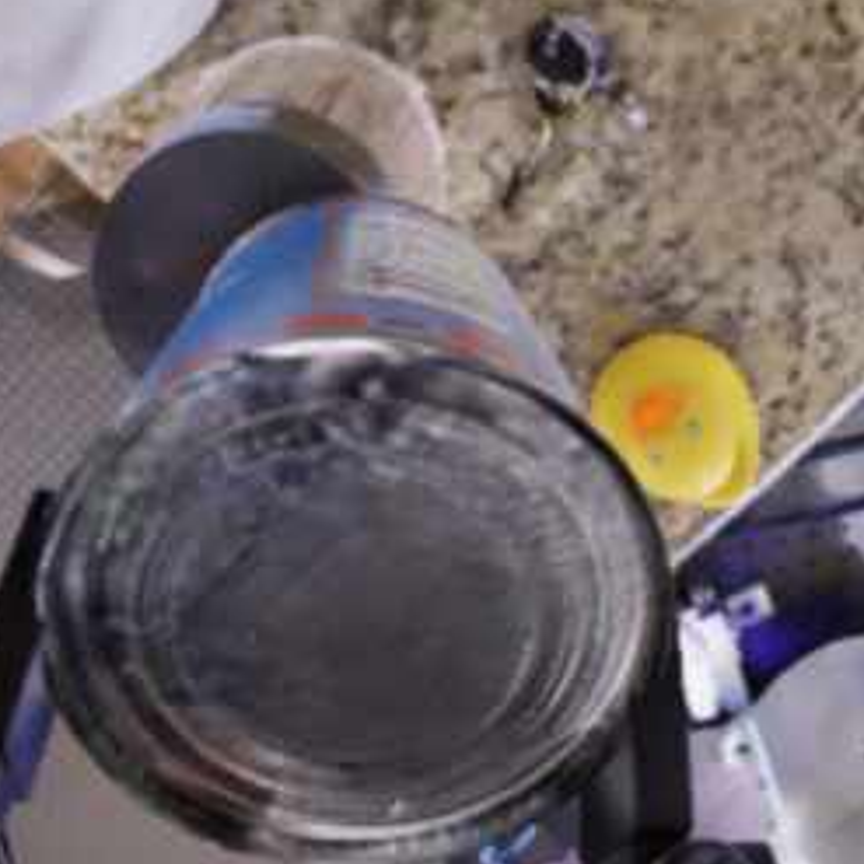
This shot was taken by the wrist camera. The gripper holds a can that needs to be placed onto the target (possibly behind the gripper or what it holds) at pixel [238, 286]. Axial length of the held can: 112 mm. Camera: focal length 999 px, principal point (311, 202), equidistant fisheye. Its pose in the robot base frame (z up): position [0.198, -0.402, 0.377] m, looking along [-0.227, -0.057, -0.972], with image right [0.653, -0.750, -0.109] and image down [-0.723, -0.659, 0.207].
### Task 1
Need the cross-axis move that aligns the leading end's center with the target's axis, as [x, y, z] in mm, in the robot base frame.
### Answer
[-9.4, 30.2, 0.0]
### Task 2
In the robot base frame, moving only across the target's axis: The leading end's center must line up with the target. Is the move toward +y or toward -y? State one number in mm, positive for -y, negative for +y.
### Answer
-30.2
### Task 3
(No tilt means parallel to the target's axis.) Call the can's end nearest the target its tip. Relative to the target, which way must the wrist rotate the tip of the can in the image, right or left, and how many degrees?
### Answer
Right, 2 degrees
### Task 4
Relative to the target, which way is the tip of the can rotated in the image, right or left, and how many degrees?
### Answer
Left, 2 degrees
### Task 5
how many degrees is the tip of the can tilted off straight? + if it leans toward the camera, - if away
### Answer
-5°
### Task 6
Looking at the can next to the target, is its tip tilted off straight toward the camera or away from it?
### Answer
Its tip is tilted off away from the camera.
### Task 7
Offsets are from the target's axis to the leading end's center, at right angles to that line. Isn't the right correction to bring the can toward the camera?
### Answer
Yes
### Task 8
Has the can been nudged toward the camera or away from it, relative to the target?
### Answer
Away from it
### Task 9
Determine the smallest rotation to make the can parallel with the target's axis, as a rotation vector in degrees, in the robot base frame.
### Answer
[0, -5, 0]
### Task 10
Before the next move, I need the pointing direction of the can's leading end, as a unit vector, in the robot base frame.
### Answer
[-0.09, -0.01, -1.00]
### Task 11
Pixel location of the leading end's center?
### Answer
(359, 364)
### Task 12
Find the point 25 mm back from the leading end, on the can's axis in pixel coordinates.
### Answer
(358, 402)
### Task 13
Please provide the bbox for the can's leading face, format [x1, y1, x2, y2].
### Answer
[189, 193, 529, 518]
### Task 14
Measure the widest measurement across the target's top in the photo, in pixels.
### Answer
309
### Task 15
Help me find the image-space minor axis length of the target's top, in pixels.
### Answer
290
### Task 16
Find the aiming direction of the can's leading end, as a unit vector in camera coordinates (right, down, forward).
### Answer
[0.05, -0.14, 0.99]
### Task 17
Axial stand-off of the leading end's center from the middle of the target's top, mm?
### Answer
13.6 mm
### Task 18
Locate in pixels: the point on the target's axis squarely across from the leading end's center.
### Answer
(226, 304)
